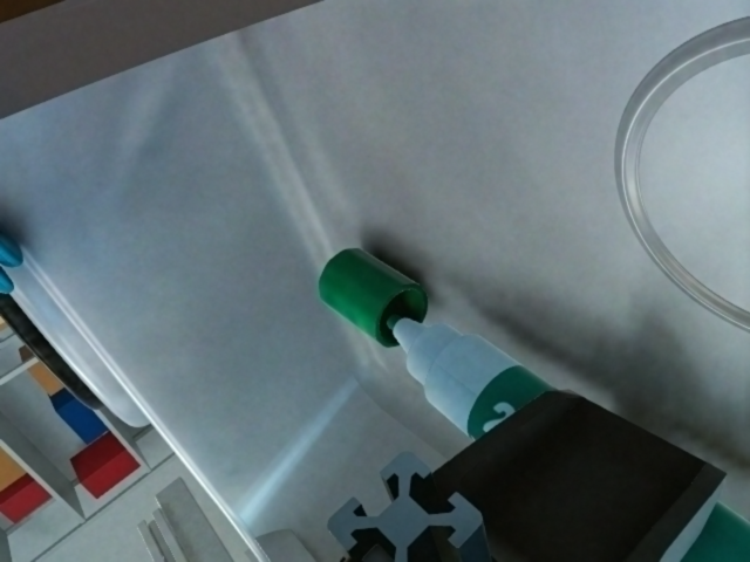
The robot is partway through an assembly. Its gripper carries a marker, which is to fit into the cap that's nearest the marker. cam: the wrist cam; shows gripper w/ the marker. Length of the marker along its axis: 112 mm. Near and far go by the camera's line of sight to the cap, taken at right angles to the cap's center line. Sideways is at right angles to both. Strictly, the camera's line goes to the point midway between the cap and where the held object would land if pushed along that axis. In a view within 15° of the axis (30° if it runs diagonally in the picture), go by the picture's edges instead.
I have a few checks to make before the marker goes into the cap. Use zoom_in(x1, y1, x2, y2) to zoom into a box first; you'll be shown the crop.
zoom_in(320, 270, 490, 440)
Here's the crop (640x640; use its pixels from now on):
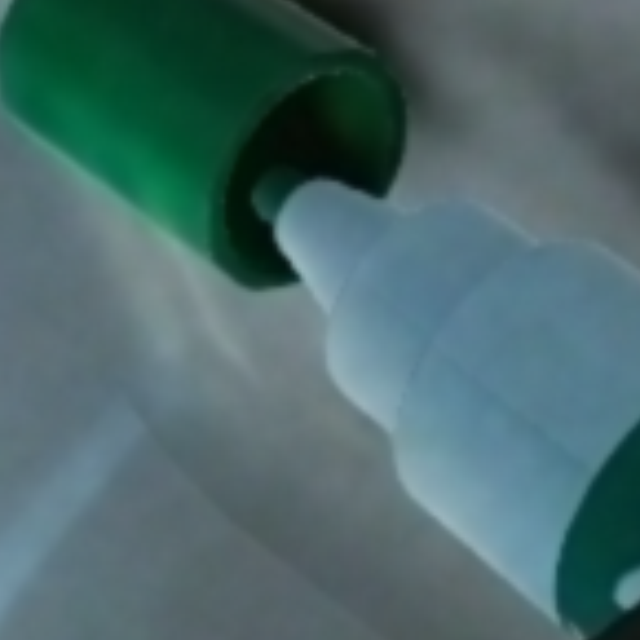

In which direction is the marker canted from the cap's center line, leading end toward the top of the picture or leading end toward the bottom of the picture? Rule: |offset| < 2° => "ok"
Up

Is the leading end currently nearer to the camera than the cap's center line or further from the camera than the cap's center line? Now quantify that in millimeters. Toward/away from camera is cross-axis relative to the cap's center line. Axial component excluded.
3.8 mm nearer

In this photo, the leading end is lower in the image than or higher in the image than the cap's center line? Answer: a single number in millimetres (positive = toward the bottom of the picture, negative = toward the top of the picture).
2.1

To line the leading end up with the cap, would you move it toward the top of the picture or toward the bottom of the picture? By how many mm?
2.1 mm up

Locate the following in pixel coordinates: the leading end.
[270, 186]

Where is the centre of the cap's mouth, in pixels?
[312, 174]

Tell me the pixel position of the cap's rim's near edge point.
[254, 133]

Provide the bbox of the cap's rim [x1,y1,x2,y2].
[227, 73, 393, 272]

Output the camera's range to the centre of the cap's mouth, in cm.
14.3 cm

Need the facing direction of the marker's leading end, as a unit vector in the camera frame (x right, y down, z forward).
[-0.59, -0.43, 0.68]

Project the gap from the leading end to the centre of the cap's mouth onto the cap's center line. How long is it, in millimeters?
0.8 mm

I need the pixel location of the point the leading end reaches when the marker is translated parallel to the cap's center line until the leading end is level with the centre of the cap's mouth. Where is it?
[262, 180]

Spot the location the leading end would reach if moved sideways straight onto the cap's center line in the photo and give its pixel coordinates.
[320, 179]

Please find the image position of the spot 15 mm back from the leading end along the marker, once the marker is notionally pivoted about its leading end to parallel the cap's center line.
[439, 301]
